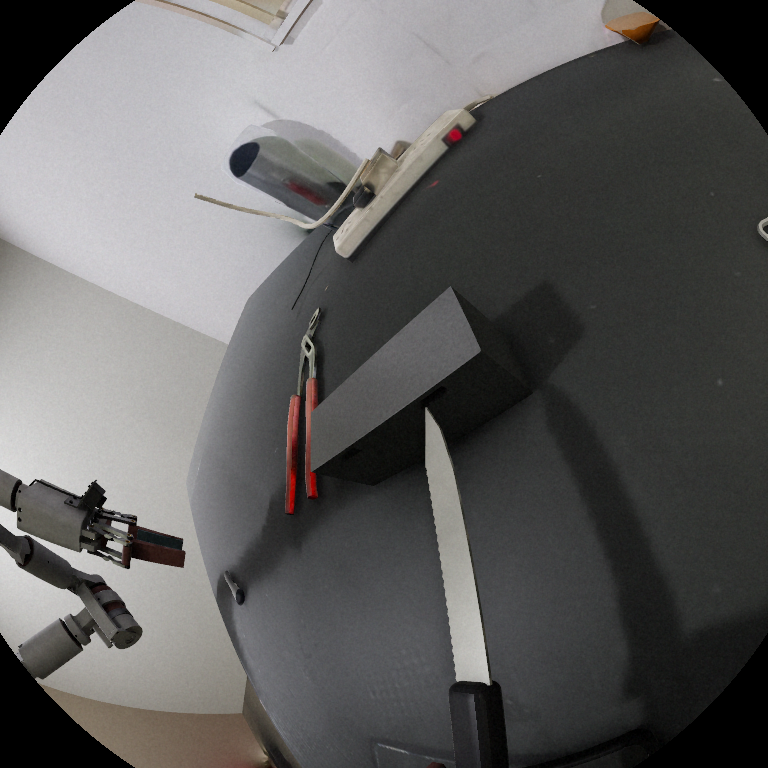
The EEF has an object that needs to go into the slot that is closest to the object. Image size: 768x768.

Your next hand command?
Tilt the object's rear end 4 deg away from the camera, pivoting on its leading end. Turn it 15 deg clockwise, as seen from its rear end. Move the object 3.0 mm right and 3.7 mm away from the camera. Then slide it straight in.
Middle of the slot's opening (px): (431, 398)
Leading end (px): (426, 407)
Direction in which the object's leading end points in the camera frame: [-0.08, -0.74, 0.67]
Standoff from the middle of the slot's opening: 6.2 mm
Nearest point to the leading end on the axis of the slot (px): (434, 410)
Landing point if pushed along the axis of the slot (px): (423, 395)
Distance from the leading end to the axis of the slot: 4.8 mm
